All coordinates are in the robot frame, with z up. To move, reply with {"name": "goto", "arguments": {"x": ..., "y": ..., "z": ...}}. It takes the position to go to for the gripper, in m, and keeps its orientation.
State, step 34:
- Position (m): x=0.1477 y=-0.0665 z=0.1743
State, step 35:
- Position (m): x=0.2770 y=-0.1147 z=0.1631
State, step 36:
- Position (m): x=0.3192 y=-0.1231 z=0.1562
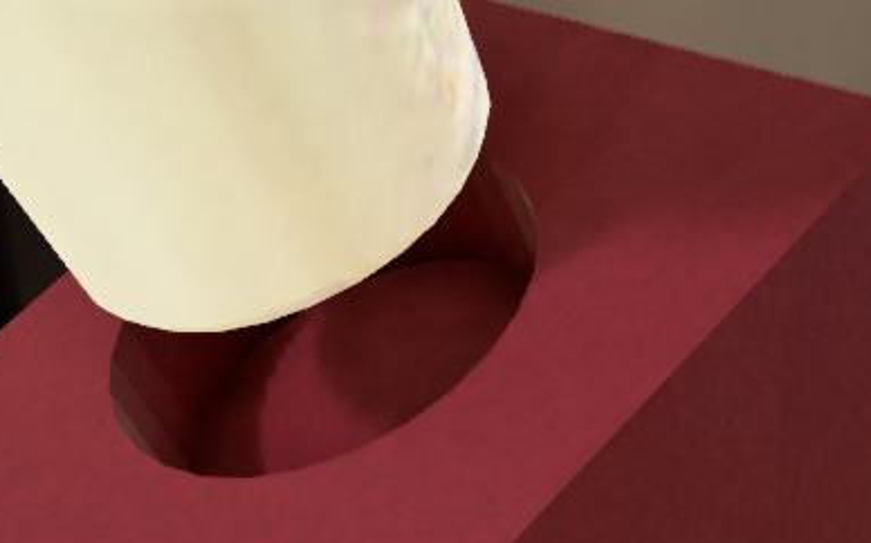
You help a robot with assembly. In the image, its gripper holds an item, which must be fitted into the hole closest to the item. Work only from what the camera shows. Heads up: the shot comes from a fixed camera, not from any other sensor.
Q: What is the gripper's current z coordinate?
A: 0.1562 m
